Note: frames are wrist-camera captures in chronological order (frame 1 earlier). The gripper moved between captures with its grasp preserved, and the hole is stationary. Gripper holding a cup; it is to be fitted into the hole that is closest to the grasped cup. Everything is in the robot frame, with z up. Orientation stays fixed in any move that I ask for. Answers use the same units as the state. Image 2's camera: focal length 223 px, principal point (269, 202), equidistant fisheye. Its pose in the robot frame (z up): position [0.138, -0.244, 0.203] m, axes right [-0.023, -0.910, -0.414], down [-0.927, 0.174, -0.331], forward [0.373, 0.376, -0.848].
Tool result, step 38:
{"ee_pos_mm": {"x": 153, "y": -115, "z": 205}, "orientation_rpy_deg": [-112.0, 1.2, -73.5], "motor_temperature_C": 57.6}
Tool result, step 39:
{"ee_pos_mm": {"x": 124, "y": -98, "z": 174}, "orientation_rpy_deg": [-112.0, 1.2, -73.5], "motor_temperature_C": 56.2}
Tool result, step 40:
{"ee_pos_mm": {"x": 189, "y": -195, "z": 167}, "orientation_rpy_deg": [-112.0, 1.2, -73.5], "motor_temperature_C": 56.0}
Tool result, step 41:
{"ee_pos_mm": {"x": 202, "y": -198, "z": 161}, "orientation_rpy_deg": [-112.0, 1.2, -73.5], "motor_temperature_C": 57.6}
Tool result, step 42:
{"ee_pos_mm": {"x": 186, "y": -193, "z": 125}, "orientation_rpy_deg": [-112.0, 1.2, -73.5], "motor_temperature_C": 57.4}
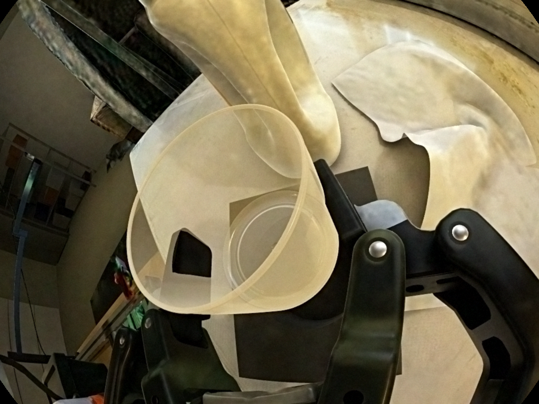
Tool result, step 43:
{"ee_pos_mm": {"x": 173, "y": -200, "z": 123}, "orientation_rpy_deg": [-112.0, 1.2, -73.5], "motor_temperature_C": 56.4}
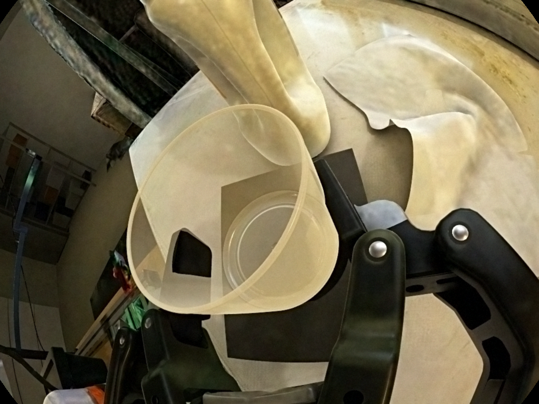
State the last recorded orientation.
[-112.0, 1.2, -73.5]

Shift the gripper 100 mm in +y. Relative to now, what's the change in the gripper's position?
{"x": 0, "y": 100, "z": 0}

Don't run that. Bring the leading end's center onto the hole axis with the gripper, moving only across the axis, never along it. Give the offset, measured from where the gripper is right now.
{"x": 3, "y": -1, "z": 0}
